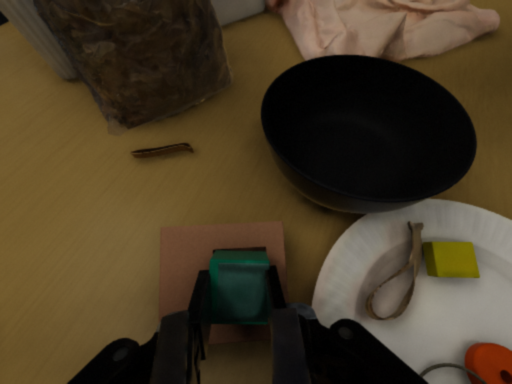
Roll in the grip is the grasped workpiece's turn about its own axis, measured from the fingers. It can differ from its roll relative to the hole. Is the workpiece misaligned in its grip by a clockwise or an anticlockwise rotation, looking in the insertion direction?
Clockwise

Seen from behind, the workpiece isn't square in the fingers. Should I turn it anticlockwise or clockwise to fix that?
anticlockwise

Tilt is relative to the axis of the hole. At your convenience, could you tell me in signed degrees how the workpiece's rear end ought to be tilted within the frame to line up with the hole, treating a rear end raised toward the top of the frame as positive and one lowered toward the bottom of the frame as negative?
+9°

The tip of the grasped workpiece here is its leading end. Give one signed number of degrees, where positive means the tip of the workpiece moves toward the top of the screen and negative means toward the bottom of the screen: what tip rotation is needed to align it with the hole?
-9

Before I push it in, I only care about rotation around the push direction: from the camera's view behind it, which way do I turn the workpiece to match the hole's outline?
Counterclockwise

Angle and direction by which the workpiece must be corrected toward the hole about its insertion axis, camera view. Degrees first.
5° counterclockwise

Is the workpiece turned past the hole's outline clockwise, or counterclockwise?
clockwise
